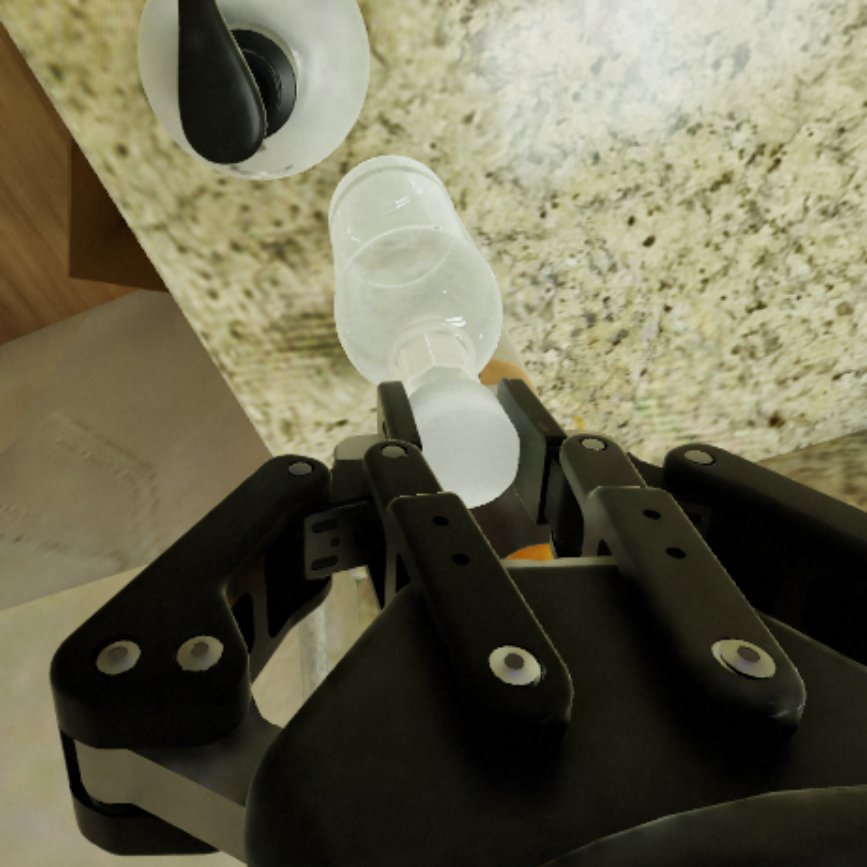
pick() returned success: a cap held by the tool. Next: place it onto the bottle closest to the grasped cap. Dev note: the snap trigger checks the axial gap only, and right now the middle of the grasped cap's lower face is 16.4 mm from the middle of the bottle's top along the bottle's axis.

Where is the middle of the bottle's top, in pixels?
[441, 394]
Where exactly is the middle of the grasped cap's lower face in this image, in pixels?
[449, 425]
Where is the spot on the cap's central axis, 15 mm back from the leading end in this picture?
[462, 453]
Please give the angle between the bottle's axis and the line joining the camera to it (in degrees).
38.3°
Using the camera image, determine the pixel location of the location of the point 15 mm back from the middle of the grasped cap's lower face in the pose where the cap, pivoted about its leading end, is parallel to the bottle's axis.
[461, 464]
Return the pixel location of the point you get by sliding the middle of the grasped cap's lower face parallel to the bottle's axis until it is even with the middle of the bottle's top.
[439, 389]
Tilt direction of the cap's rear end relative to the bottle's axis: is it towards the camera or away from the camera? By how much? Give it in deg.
towards, 12.1°
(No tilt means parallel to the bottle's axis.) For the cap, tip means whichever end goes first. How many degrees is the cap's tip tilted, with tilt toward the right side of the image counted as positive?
-3.6°
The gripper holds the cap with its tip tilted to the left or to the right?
The tip is tilted to the left.
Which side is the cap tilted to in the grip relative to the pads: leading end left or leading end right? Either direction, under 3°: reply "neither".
neither
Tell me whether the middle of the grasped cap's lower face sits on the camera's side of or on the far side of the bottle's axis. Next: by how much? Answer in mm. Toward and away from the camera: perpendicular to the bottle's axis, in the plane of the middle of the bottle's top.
camera's side, 1.8 mm
